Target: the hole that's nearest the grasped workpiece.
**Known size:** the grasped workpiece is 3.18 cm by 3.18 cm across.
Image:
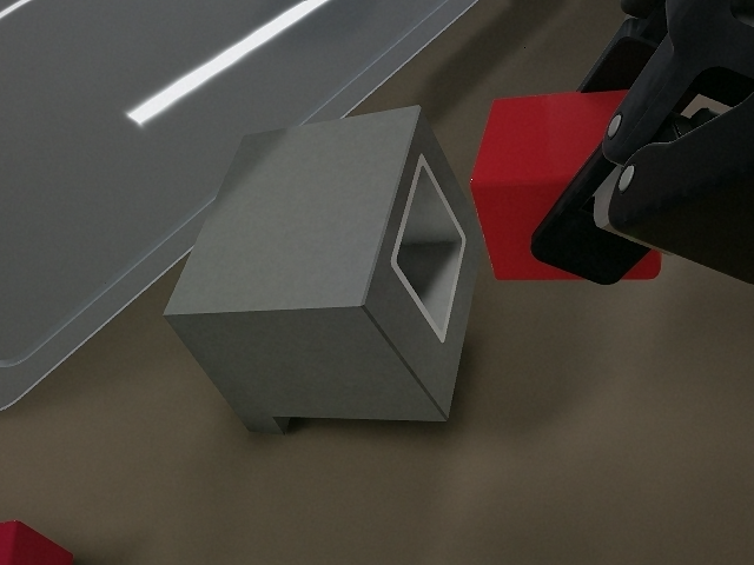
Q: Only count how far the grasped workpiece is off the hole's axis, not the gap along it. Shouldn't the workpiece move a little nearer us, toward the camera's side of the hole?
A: No
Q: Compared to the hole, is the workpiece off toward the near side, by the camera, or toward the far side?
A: Toward the near side, 9.5 mm.
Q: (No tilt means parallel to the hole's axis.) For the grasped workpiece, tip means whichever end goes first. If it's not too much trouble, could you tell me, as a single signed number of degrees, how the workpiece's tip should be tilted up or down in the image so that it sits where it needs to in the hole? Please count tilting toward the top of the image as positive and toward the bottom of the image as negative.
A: -4°
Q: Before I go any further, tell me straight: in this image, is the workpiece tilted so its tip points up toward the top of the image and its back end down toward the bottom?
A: Yes
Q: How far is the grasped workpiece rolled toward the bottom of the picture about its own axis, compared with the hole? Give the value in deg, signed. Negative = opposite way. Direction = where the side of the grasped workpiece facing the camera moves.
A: -7
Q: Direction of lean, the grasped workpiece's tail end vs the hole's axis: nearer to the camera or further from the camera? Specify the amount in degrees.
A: Further, 4°
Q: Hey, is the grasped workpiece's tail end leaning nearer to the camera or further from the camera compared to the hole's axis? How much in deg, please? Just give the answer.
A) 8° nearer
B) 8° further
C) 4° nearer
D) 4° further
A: D
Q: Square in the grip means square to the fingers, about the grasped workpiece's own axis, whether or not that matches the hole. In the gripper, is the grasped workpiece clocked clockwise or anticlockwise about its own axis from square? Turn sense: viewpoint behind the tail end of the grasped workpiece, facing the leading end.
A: Clockwise
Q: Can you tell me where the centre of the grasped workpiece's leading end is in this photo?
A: [494, 190]
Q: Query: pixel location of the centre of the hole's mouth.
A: [432, 249]
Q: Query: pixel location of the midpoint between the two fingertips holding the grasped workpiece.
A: [576, 205]
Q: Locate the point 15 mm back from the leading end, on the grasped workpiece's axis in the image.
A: [556, 187]
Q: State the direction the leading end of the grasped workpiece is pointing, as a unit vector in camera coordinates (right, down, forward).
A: [-0.92, 0.00, 0.39]
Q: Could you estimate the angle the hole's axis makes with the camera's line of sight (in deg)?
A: 67°
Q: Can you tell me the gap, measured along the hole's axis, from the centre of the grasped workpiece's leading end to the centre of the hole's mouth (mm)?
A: 21.9 mm
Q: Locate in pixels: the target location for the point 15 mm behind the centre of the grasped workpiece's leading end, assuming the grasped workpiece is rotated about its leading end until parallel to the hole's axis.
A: [555, 183]
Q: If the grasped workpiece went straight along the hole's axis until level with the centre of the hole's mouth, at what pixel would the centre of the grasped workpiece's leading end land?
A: [413, 199]
